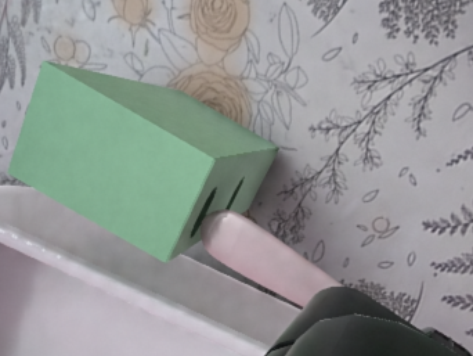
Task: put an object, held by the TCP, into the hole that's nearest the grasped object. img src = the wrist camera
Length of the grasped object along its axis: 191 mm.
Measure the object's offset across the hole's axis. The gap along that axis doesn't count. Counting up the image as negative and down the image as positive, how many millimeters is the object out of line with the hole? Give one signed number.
+2 mm
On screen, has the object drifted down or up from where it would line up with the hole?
Down
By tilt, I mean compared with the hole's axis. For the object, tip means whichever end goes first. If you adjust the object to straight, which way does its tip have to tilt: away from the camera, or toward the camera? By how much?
Toward the camera, 3 degrees
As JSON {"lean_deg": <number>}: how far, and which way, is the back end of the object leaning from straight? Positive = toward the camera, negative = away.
{"lean_deg": 3}
